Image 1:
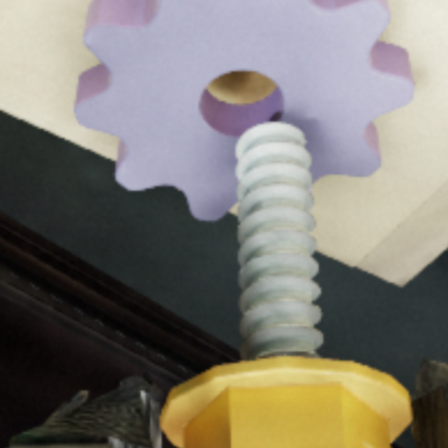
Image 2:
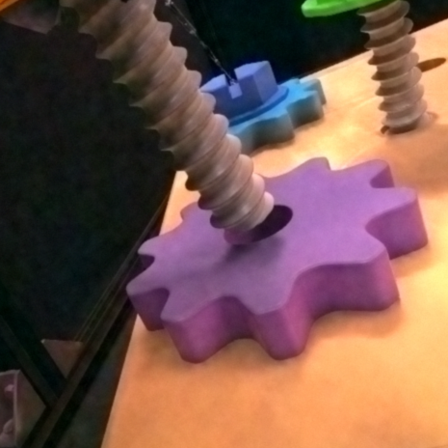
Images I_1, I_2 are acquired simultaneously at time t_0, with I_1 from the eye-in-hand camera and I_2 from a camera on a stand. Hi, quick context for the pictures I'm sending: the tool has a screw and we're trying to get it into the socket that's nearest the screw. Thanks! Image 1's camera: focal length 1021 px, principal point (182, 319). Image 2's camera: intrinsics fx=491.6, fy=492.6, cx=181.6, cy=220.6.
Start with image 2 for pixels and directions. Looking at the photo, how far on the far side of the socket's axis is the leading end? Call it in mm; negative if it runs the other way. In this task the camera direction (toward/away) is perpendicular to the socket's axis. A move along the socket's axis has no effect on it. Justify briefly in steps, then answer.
Image 2: leading end at (246, 214), socket at (256, 223)
Image 1: leading end at (270, 141), socket at (241, 105)
Let g be the gap along the axis, d the offset away from image 2's camera, and s the offset to the right in image 2
s ≈ -1.1 mm
In image 2 it looks 2.1 mm out along the axis: 0.91 g + 0.42 d = 2.1
In image 1 it looks 4.5 mm across the axis (right is positive): -0.89 d + 0.45 s = 4.5
Solving: g = 4.9 mm, d = -5.6 mm
Final answer: -5.6
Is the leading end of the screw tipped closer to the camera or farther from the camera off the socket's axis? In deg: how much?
Farther, 5 deg
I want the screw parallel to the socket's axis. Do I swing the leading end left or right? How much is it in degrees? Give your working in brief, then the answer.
Leading end at (246, 214)
30 mm back along its center line: (148, 60)
If it were straight, that would be at (175, 42)
The difference has a component of 31.7 px left
At about 6.85 px/mm, that's 31.7 / 6.85 = 4.6 mm
Its tail end leans asin(4.6 / 30) = 9° that way, so its leading end points right
Final answer: Left, 9 deg
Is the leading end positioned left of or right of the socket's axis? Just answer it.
Left
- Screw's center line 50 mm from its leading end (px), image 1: (282, 431)
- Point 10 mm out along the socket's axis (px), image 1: (242, 146)
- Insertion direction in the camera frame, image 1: [0.03, -0.77, 0.64]
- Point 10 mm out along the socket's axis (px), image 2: (237, 175)
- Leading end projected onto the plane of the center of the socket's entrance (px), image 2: (256, 238)
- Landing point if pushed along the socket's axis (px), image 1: (269, 121)
